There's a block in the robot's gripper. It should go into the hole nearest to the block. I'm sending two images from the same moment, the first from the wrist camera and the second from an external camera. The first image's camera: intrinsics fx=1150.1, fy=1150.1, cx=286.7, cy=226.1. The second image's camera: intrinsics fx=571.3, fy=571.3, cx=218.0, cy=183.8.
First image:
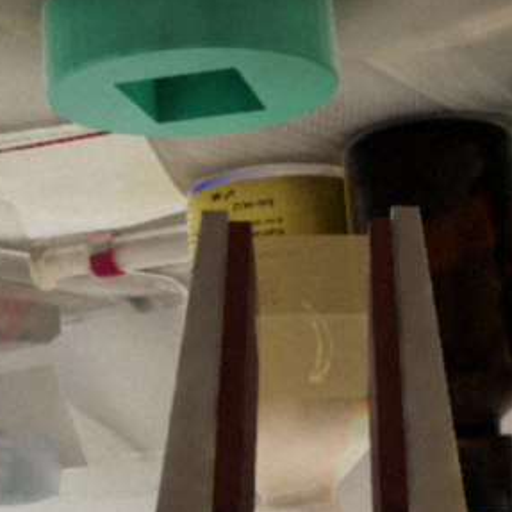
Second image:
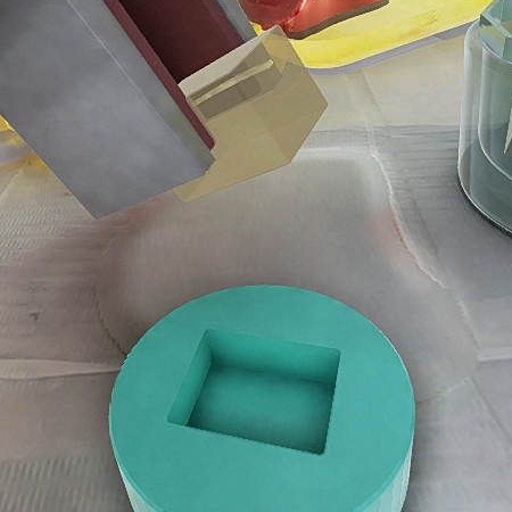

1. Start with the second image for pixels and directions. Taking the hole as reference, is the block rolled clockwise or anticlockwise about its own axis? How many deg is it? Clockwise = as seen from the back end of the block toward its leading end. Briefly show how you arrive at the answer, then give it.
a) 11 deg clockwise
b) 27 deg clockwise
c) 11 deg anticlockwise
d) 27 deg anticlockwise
Across its leading end, its midline runs from (208, 174) to (312, 132)
Matched to the hole, that would run from (203, 181) to (315, 126)
So it's rolled about 11° clockwise
=> a
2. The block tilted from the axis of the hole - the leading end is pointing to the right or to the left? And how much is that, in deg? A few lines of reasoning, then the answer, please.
Leading end at (255, 155)
10 mm back along its center line: (218, 99)
If it were straight, that would be at (250, 92)
The difference has a component of 33.1 px to the left
At about 7.08 px/mm, that's 33.1 / 7.08 = 4.7 mm
Its back end leans asin(4.7 / 10) = 28° that way, so its leading end points to the right
=> 28 deg right
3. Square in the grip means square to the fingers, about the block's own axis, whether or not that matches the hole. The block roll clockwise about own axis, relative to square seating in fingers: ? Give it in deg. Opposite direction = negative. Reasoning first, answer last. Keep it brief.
Across its leading end, its midline runs from (208, 174) to (312, 132)
Square in the fingers, that would run from (207, 175) to (312, 132)
So it's rolled about 1° clockwise
=> +1
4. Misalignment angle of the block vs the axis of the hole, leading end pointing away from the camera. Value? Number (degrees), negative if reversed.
-11
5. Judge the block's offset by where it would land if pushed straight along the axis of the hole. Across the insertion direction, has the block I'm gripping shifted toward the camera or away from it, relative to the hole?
It has shifted away from the camera.
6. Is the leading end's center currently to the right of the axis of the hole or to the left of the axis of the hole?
right
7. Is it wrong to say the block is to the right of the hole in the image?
No
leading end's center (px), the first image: (311, 278)
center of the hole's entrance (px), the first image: (193, 97)
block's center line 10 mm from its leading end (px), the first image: (312, 334)
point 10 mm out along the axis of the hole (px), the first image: (197, 159)
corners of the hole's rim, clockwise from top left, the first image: (112, 84), (235, 67), (267, 109), (157, 123)
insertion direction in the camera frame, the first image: [-0.08, -0.98, 0.19]
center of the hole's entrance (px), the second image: (257, 384)
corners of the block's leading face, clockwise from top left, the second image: (230, 147), (330, 104), (290, 165), (183, 204)
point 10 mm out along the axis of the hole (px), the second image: (252, 337)
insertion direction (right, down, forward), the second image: [0.11, 0.85, 0.52]
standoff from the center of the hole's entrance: 30.5 mm
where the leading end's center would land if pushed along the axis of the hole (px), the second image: (269, 307)
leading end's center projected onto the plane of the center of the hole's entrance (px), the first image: (295, 80)
